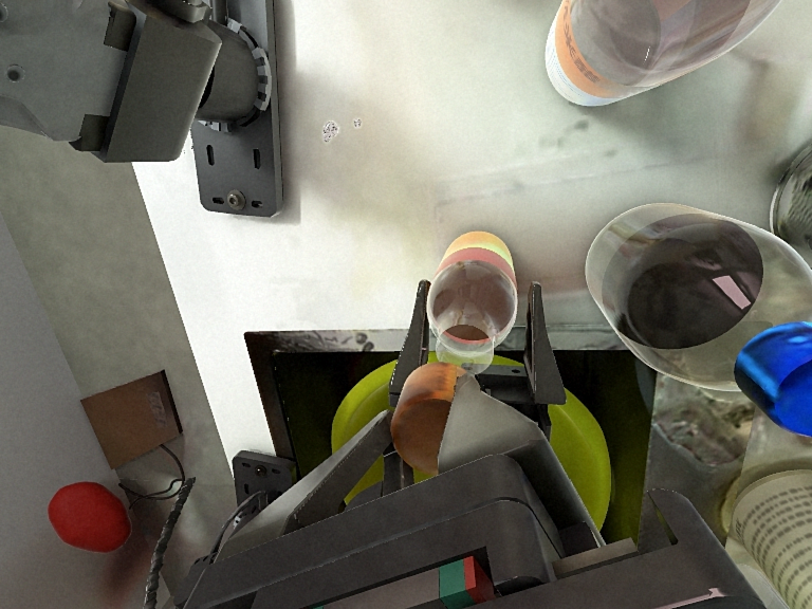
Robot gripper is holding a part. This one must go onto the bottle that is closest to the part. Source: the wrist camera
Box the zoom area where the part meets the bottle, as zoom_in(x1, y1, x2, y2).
zoom_in(310, 250, 530, 470)
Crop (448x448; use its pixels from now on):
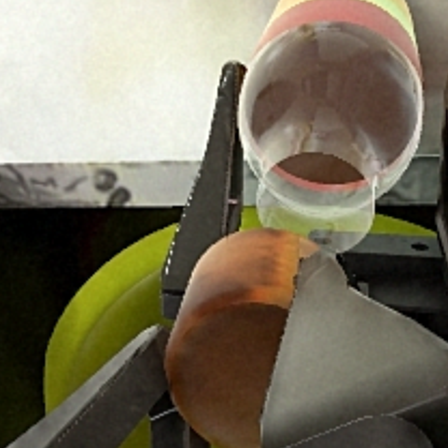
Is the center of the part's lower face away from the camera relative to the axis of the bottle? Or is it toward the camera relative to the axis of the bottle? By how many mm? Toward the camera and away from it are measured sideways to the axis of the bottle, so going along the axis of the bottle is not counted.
away, 10 mm
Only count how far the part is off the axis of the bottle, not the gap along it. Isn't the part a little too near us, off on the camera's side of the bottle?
No
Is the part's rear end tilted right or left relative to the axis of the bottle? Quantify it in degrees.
right, 2°
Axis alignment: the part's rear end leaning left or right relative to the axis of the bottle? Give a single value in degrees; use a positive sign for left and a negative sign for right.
-2
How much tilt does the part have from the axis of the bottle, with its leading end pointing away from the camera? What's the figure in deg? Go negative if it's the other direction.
8
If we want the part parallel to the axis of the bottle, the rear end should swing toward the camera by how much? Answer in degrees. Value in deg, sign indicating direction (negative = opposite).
-8
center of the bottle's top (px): [314, 205]
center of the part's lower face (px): [267, 303]
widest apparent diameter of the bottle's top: 120 px
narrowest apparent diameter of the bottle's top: 104 px
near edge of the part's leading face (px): [279, 228]
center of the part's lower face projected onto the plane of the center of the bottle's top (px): [280, 240]
